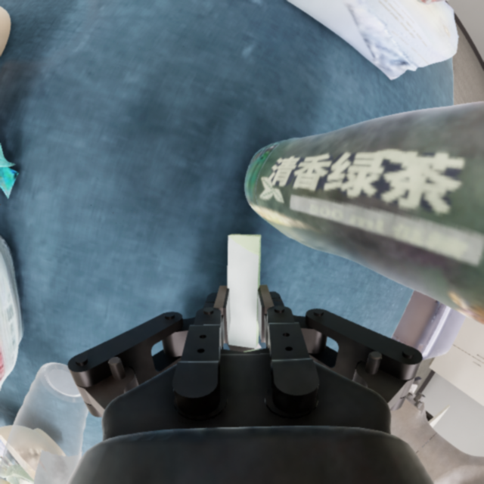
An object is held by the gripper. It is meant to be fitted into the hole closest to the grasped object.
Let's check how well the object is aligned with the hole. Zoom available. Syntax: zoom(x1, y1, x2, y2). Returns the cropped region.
zoom(150, 250, 300, 400)
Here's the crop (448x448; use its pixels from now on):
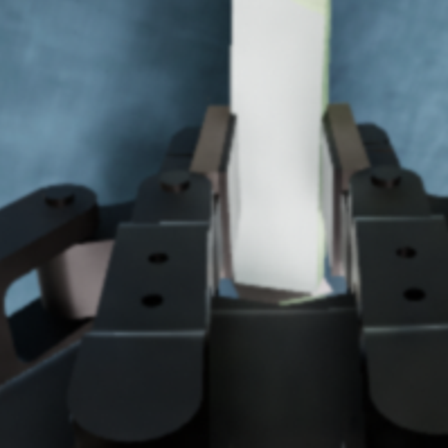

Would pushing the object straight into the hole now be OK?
Not yet. Tilt the object's back end 7° to the near side, pivoting on its leading end. Twist it 32° counterclockwise, as seen from its back end. Shift the object 2.3 mm to the far side. Then guide it straight in.

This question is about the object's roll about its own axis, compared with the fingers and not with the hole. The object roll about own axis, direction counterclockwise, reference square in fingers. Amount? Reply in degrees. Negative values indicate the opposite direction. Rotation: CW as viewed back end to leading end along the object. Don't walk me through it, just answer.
-15

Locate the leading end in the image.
[279, 279]

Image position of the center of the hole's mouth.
[280, 284]

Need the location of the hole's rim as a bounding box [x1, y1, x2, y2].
[229, 262, 333, 308]

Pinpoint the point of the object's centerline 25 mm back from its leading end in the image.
[281, 182]

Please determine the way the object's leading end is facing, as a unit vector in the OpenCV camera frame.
[-0.01, 0.99, 0.12]

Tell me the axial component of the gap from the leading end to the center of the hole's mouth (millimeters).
3.5

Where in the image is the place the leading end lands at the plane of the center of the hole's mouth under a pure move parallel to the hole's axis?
[279, 290]

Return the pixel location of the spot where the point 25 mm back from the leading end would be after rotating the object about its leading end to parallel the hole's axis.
[282, 188]
